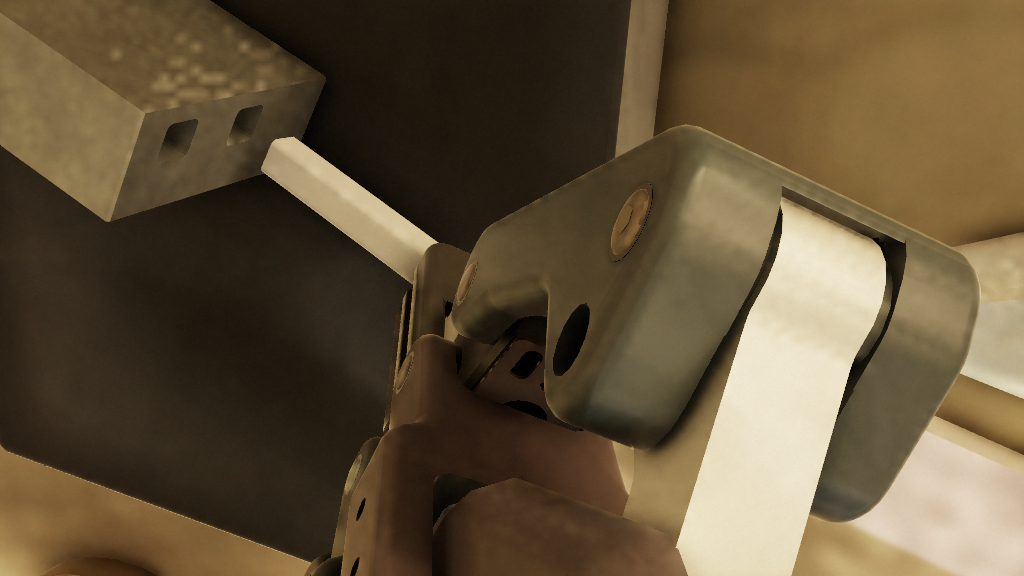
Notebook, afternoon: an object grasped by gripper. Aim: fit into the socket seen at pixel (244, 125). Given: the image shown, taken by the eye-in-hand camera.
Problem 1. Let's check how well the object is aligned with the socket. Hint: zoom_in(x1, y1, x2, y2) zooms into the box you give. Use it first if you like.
zoom_in(200, 10, 480, 290)
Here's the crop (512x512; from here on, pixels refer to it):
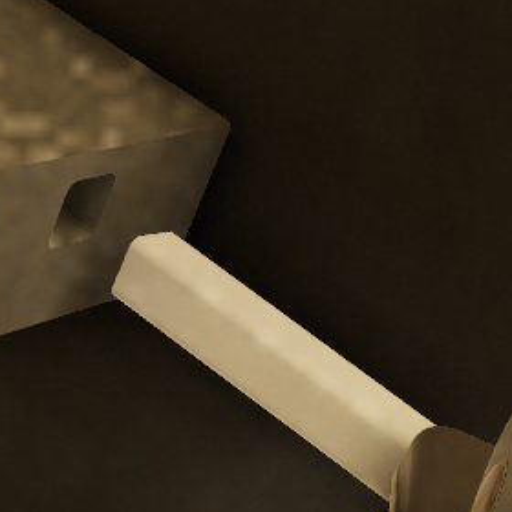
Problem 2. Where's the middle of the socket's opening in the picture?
(82, 210)
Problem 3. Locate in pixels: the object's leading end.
(143, 263)
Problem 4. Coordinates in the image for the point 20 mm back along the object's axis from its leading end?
(291, 373)
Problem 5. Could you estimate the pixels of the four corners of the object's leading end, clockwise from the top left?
(133, 237), (176, 230), (152, 288), (108, 296)
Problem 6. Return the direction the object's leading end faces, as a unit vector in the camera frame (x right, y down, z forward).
[-0.78, -0.57, 0.24]
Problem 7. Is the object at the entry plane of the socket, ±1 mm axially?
no
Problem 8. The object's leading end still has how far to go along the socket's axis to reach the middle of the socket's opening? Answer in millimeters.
5.5 mm
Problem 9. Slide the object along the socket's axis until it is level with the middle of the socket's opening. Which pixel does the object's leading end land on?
(101, 234)
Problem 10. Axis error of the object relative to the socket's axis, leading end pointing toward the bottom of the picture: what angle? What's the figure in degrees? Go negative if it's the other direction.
-2
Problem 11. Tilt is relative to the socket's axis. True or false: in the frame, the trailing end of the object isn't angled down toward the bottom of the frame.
False
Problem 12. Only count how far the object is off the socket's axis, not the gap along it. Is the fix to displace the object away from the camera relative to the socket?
No
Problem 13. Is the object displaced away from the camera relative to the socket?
Yes
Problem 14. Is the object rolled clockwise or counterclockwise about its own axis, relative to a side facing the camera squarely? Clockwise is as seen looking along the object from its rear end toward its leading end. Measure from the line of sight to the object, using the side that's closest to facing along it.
counterclockwise
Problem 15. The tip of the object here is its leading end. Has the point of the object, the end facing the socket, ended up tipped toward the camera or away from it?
Away from it
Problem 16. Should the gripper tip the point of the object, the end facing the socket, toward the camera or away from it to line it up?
Toward the camera
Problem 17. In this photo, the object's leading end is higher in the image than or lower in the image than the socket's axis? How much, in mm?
lower, 0.9 mm
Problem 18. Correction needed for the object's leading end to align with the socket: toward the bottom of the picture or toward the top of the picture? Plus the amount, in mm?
up, 0.9 mm
